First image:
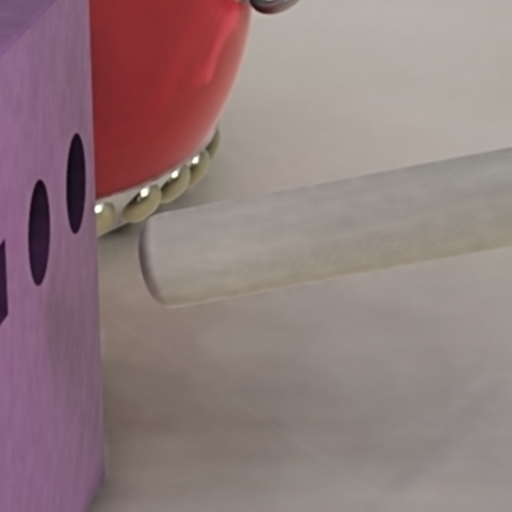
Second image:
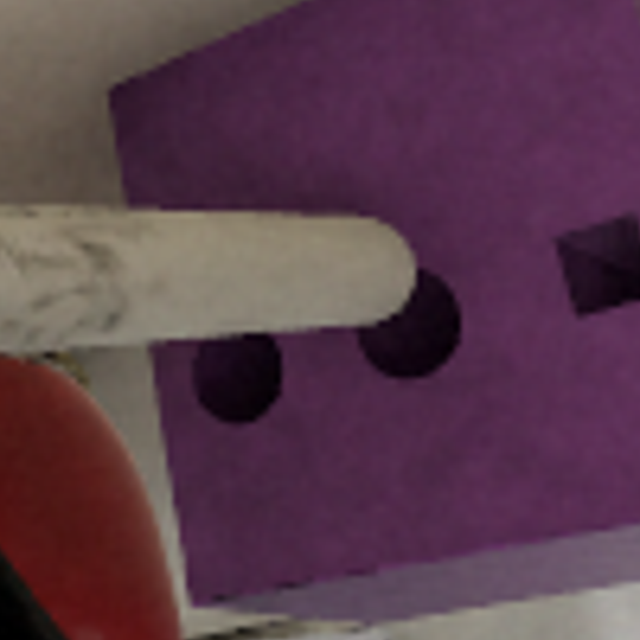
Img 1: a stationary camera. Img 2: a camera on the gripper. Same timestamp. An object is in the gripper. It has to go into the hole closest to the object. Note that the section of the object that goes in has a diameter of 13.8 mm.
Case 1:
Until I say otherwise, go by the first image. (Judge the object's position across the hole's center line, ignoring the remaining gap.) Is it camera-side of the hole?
Yes.
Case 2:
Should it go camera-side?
No.
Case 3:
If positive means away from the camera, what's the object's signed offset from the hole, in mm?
-3.9 mm
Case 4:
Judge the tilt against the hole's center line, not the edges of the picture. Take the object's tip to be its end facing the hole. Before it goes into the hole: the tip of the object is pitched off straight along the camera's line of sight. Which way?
Away from the lens
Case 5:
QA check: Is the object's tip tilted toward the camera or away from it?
The tip is tilted 6.2° away from the camera.
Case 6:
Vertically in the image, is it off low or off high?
Low
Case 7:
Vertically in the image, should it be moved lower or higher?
Higher
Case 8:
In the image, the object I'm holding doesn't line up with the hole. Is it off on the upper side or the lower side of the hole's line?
lower
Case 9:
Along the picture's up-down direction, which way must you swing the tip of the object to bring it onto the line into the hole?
Upward
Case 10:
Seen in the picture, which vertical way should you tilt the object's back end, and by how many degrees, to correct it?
Down, 11.3°
